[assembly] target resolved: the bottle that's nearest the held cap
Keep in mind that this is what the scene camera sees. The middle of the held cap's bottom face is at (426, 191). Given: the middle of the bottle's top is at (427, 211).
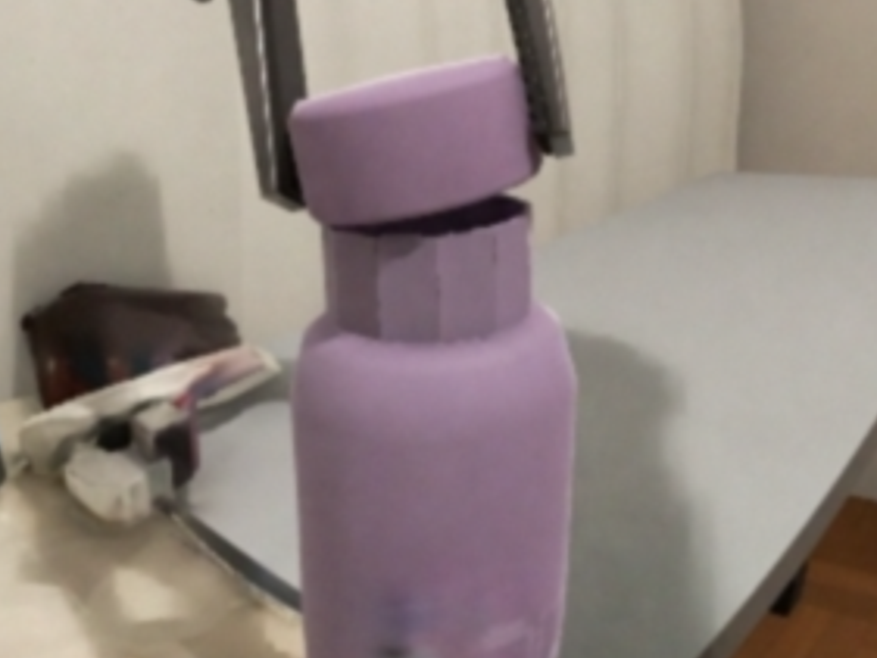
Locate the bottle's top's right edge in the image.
(532, 204)
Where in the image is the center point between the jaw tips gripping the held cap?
(422, 192)
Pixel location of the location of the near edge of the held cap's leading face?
(427, 215)
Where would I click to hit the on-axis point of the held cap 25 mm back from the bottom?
(403, 86)
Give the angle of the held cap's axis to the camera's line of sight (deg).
80°
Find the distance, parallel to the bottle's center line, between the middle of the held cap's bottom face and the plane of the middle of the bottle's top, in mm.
5 mm
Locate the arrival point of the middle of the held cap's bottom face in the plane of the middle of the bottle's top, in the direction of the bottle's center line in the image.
(427, 212)
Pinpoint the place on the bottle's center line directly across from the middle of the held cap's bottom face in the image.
(426, 191)
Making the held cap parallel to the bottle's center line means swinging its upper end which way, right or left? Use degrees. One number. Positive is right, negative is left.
9
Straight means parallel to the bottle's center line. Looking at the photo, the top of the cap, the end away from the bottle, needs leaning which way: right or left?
right
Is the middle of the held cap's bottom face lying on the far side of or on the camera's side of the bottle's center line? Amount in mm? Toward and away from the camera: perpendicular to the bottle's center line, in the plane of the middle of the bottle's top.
Can't tell exactly from this view: somewhere between 6 mm to the camera's side and 8 mm to the far side. I'd look again from closer, or from another side.
